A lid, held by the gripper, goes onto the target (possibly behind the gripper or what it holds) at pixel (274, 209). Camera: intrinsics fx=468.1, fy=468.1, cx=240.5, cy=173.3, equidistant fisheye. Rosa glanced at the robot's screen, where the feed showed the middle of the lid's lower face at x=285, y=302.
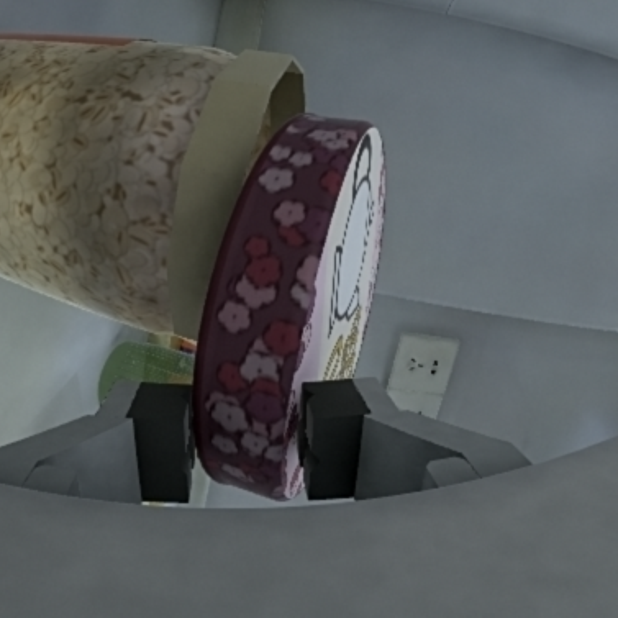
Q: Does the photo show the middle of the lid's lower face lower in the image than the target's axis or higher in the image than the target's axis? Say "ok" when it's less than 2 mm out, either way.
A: lower
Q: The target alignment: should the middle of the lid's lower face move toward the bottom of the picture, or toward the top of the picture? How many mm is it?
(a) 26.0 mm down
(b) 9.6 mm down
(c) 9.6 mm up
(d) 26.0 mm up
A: d
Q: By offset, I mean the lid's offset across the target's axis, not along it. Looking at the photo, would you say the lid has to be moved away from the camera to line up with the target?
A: Yes
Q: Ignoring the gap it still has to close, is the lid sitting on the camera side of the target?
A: Yes
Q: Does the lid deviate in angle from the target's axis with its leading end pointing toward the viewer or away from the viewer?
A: away
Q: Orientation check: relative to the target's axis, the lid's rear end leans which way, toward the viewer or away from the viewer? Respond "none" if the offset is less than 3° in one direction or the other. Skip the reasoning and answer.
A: toward
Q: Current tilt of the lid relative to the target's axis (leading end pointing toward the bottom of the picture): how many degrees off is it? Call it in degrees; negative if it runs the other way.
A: +1
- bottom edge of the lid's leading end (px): x=246, y=469
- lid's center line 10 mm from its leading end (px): x=320, y=310
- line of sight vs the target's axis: 81°
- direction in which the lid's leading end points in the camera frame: [-0.90, -0.12, 0.41]
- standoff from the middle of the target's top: 11.3 mm
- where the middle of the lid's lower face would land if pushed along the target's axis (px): x=245, y=293
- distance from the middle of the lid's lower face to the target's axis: 29.9 mm
